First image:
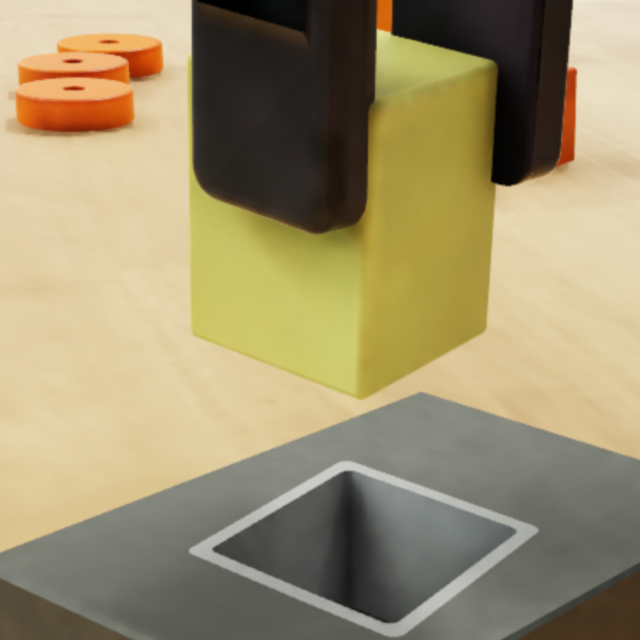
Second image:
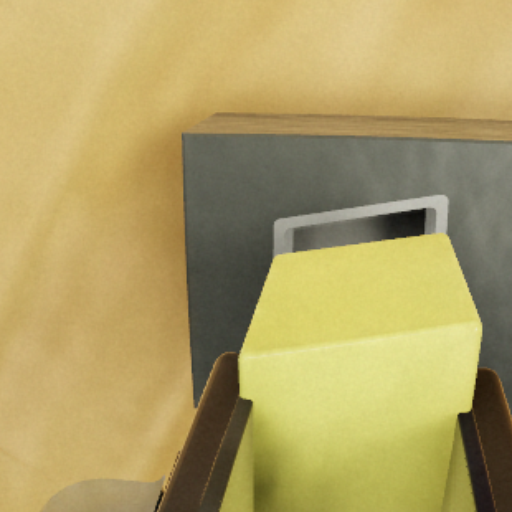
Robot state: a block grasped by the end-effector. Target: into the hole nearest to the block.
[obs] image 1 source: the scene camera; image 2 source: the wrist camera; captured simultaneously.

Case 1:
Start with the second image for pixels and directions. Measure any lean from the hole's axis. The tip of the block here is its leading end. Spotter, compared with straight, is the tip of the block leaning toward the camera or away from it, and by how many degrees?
Toward the camera, 3°

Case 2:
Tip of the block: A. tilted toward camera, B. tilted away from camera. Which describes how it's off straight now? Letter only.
A

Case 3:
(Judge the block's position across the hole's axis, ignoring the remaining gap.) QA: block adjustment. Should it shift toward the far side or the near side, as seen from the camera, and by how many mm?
Far side, 4.1 mm
